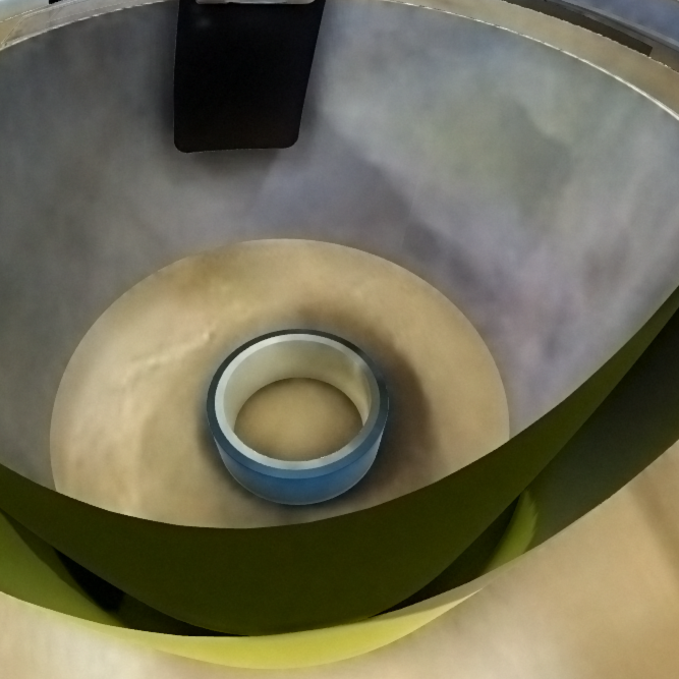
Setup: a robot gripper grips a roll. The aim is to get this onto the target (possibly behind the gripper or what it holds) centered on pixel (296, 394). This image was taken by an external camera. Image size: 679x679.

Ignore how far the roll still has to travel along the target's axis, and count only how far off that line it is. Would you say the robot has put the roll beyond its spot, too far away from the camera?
No
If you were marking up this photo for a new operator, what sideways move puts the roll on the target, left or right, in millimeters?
Right, 3.7 mm
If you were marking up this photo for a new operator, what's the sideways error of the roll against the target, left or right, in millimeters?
Left, 3.7 mm
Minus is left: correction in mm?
3.7 mm
